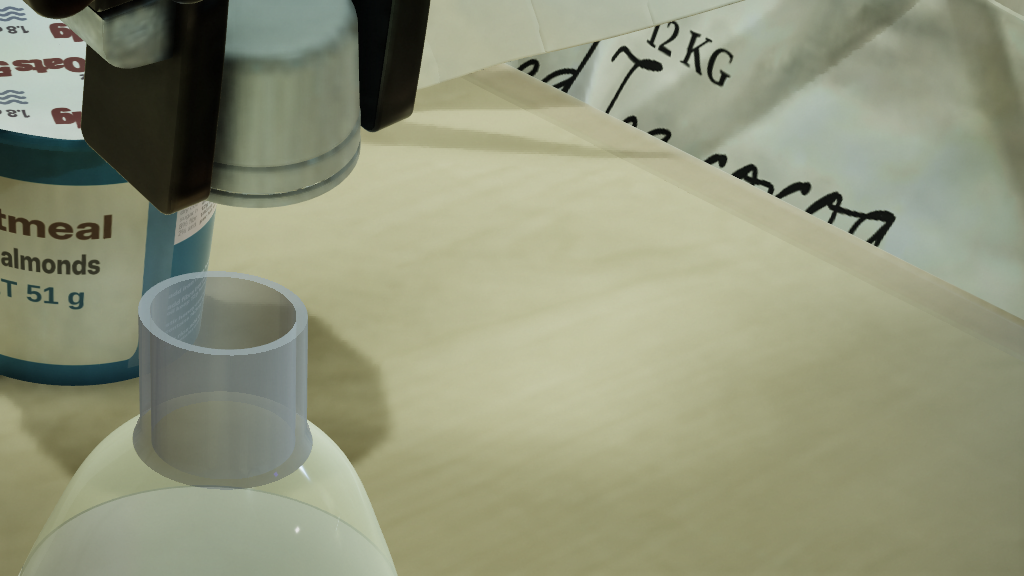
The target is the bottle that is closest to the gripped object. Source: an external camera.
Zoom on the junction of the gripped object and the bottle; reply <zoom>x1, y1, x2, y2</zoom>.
<zoom>0, 0, 530, 530</zoom>
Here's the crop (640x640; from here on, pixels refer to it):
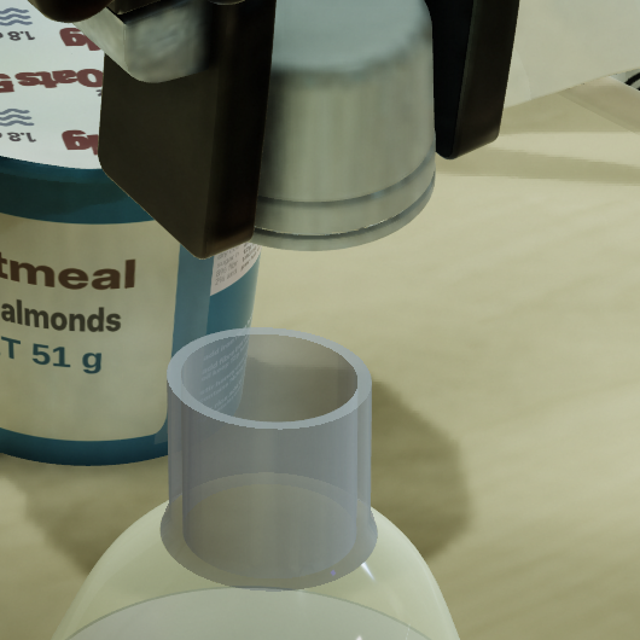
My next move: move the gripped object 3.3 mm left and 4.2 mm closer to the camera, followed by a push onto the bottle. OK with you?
Not yet. Swing the gripped object's back end 7.2° farther from the camera, pivoting on its leading end. Then make that move, and guide it straight on.
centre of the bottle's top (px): (269, 376)
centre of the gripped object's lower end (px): (305, 177)
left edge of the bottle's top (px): (165, 372)
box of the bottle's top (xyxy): [167, 326, 370, 428]
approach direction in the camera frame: [-0.08, 0.87, 0.49]
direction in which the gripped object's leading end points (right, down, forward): [-0.08, 0.80, 0.59]
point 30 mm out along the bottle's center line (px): (278, 155)
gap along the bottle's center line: 25.2 mm
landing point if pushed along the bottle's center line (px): (297, 360)
